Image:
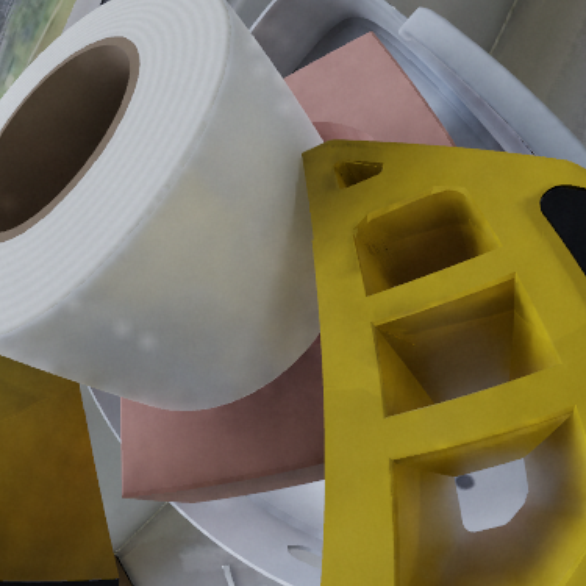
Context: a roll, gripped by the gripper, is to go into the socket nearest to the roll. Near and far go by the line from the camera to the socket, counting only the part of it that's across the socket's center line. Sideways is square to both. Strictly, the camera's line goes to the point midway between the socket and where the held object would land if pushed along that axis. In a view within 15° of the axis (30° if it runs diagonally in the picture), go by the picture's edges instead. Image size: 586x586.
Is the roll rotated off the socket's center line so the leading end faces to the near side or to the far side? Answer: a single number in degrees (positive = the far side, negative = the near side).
1

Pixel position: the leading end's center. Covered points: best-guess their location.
x=201, y=252

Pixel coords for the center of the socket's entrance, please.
x=280, y=225

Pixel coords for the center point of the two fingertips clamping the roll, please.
x=155, y=250

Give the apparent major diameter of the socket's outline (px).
261

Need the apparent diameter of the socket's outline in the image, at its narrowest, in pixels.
205

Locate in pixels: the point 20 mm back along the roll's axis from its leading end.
x=138, y=203

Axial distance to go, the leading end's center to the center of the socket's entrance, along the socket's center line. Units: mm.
20.8 mm

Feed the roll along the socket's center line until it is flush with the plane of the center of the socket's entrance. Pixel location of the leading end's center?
x=250, y=291

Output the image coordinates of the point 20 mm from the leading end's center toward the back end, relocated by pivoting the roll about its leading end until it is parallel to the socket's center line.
x=138, y=202
